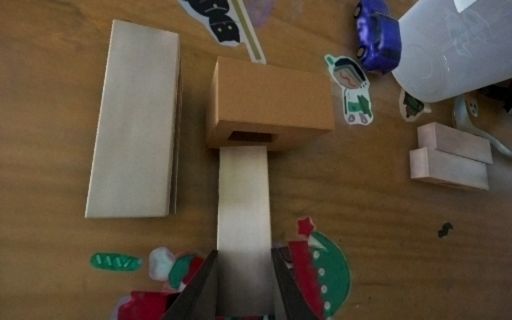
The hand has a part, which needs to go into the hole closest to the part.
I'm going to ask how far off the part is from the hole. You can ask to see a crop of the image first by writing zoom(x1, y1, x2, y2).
zoom(110, 80, 350, 320)
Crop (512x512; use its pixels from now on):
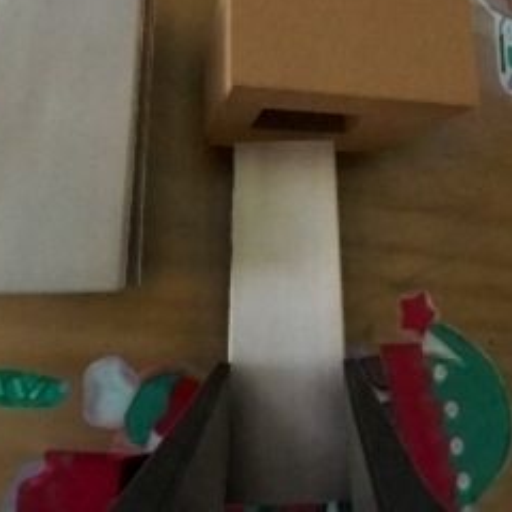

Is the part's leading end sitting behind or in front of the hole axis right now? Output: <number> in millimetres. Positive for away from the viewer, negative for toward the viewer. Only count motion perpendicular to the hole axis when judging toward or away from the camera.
+8.5

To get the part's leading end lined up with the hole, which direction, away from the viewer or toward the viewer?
Toward
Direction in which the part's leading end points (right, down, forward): [-0.03, -0.94, 0.34]
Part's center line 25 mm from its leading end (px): (286, 247)
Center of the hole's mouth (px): (308, 122)
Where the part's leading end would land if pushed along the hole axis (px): (284, 132)
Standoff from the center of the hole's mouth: 5.0 mm

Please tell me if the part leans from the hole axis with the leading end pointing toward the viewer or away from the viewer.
Away

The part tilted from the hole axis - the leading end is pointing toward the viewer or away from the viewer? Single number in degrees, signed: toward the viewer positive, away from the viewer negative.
-9

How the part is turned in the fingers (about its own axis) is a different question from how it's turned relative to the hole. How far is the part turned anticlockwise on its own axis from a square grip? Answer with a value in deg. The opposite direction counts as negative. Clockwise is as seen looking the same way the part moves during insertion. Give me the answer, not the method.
-1
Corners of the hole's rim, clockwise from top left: (263, 108), (371, 116), (344, 133), (249, 128)

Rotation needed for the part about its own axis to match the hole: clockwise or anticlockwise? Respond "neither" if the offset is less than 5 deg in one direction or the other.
Clockwise

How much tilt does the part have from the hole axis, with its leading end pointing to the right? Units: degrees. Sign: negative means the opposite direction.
0
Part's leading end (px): (285, 150)
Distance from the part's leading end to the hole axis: 10.4 mm
